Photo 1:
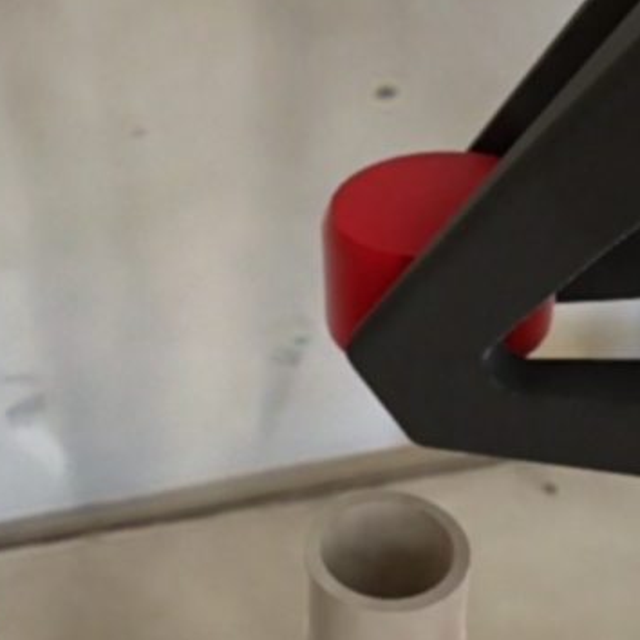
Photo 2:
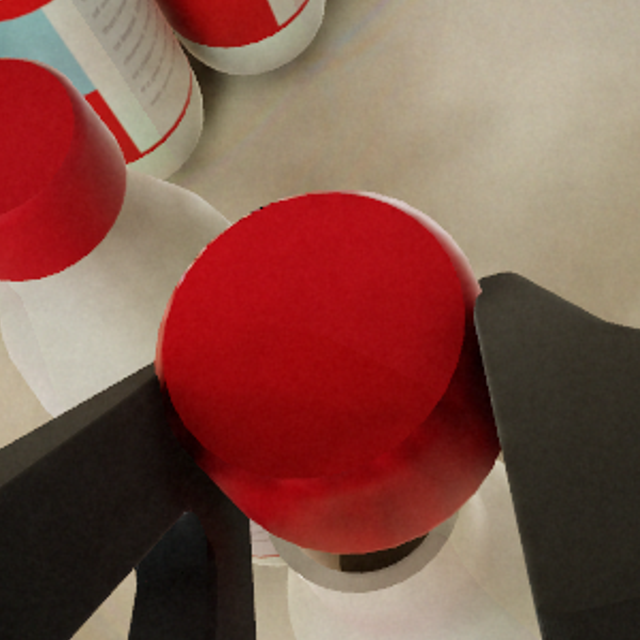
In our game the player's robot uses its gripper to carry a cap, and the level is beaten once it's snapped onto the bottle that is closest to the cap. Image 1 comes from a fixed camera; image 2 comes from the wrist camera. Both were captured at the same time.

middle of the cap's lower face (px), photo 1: (436, 311)
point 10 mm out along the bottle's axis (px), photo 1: (388, 491)
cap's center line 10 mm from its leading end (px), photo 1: (436, 235)
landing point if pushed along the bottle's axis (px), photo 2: (422, 508)
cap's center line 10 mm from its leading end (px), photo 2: (326, 353)
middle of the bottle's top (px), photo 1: (386, 547)
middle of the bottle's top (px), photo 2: (360, 490)
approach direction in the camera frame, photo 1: [0.08, 0.80, 0.59]
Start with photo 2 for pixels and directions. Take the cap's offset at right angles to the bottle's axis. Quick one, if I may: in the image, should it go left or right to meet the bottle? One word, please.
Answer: left
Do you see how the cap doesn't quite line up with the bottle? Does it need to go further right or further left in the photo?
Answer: It needs to go further left.
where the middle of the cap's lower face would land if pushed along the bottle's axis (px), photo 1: (423, 522)
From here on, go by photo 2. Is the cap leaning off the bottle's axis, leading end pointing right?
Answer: yes
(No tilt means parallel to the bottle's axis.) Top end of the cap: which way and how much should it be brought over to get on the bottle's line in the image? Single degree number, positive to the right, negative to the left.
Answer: 2°
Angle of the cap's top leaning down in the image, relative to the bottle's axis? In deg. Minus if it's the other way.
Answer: -2
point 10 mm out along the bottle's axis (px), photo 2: (340, 462)
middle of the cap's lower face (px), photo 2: (358, 400)
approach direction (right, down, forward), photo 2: [0.15, 0.39, 0.91]
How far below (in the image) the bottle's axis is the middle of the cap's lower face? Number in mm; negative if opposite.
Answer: 2.1
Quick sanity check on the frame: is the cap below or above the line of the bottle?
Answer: Below
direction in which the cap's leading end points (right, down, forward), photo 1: [0.13, 0.79, 0.60]
